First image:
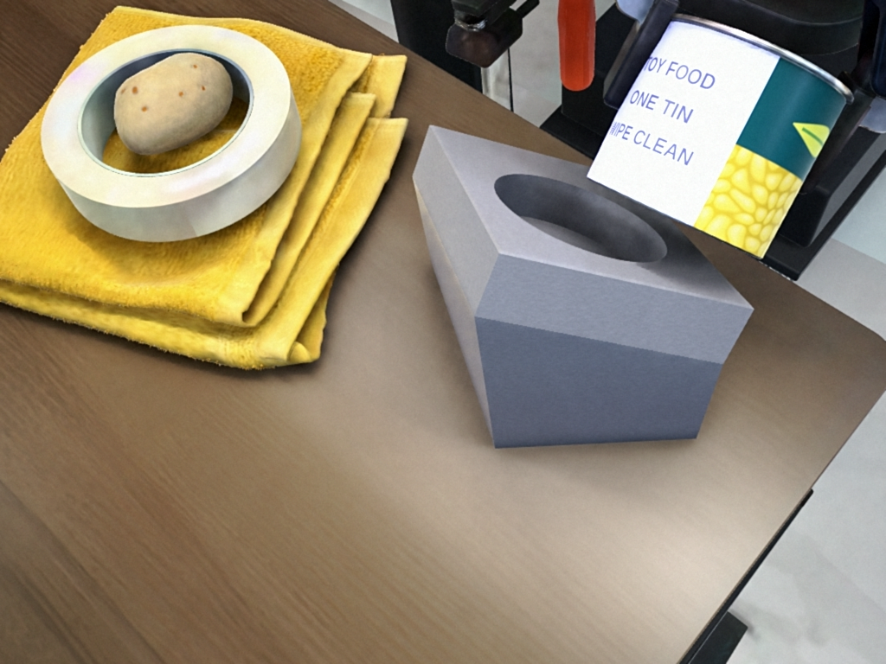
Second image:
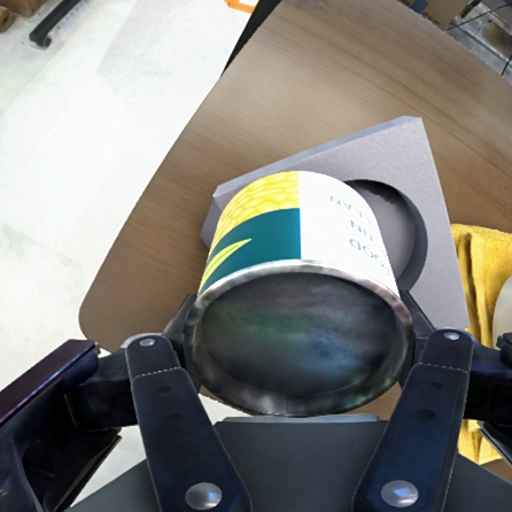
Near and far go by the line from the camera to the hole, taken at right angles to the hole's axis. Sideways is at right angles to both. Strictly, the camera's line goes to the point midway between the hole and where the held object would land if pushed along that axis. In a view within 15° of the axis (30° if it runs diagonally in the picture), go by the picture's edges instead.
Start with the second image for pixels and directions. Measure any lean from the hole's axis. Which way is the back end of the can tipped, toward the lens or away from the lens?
Away from the lens

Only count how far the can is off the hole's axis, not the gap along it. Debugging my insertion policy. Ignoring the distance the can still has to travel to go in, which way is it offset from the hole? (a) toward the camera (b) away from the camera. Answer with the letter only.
a

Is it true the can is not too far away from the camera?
Yes

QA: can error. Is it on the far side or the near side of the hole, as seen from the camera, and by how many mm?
Near side, 18.8 mm

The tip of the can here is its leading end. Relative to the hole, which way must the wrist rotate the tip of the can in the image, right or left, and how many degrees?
Left, 10 degrees

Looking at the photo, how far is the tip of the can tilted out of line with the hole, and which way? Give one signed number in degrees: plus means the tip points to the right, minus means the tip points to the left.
10°

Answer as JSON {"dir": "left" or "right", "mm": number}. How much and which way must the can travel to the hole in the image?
{"dir": "right", "mm": 21.5}
